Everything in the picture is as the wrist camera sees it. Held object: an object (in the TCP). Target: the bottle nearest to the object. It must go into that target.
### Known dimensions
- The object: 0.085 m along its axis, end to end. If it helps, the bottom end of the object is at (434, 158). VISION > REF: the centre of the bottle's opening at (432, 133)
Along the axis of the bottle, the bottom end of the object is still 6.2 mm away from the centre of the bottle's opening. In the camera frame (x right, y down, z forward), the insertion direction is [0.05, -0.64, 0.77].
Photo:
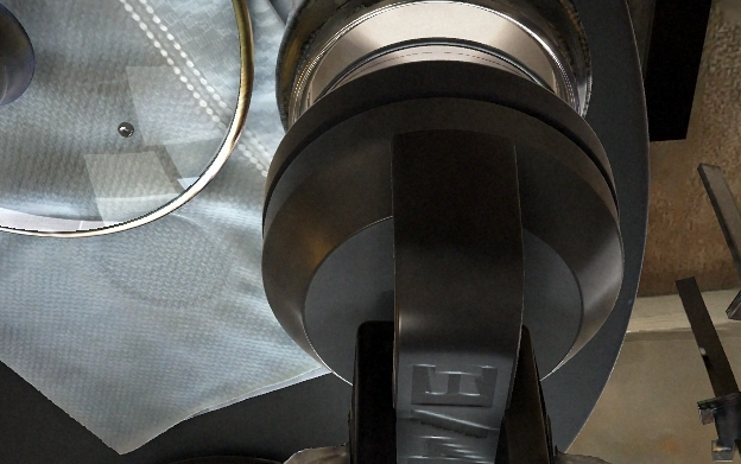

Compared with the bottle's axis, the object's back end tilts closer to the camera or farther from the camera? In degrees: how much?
1 degree farther
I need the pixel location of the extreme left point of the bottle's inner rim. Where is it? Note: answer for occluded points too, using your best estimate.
(296, 139)
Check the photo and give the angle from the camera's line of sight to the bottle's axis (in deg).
33
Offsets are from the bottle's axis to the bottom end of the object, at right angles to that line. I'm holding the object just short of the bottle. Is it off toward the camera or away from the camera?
It's off away from the camera.
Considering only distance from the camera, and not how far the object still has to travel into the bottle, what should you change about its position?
Move it closer to the camera
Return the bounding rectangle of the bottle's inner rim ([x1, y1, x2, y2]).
[299, 6, 572, 238]
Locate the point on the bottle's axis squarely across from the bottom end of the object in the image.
(433, 147)
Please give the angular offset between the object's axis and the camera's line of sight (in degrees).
36
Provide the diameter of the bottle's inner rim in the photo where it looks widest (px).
275
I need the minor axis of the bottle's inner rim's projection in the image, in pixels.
232
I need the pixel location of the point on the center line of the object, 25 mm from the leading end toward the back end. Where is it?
(436, 222)
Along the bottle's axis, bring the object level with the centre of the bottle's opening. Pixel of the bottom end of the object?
(433, 144)
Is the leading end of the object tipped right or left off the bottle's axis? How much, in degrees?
0 degrees
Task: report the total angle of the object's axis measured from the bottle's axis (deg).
1
